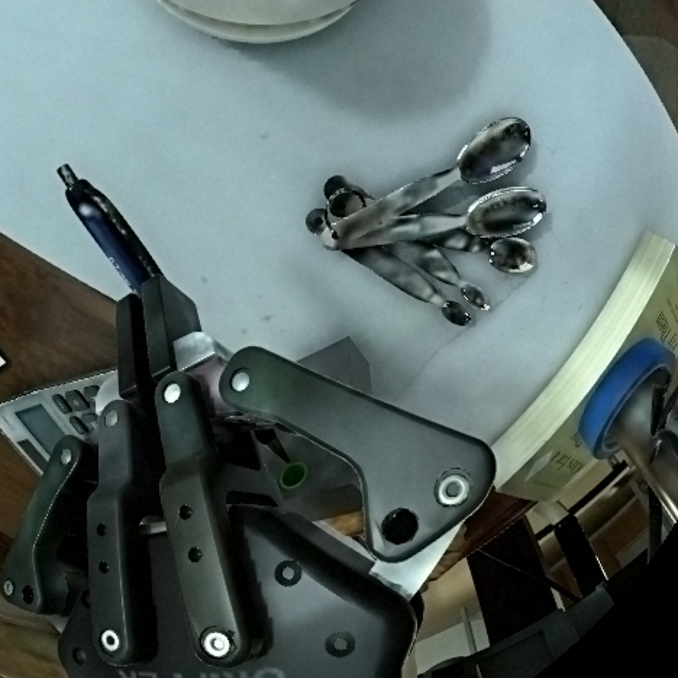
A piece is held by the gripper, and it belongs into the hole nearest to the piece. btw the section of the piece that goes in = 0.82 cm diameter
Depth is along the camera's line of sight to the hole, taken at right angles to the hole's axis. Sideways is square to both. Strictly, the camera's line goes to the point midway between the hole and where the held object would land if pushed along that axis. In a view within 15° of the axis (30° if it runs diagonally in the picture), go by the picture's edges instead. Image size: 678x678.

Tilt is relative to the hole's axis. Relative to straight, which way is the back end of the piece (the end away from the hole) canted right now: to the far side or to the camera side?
Far side
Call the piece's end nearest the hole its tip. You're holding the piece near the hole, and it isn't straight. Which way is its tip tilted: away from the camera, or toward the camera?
toward
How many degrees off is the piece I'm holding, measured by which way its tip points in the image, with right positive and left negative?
-6°
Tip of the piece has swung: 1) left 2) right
1
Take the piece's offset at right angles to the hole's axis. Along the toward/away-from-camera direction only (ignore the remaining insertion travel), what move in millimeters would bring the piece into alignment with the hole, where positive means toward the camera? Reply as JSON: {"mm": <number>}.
{"mm": 7.5}
